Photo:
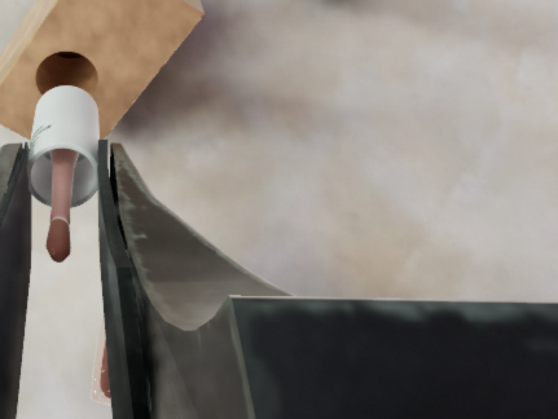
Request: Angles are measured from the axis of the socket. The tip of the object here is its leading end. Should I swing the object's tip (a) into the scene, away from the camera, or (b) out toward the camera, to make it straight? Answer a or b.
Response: b

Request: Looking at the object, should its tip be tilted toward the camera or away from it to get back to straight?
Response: toward

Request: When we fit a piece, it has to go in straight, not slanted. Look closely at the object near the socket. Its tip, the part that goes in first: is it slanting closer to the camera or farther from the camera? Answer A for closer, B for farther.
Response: B

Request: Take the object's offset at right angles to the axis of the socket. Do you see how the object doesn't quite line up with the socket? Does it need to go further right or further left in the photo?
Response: It needs to go further left.

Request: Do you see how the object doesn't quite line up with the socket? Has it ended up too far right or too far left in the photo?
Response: It's ended up too far right.

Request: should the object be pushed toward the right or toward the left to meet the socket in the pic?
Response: toward the left

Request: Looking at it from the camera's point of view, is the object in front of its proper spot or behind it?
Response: front

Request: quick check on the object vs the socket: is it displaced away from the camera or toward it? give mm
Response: toward the camera, 3.6 mm
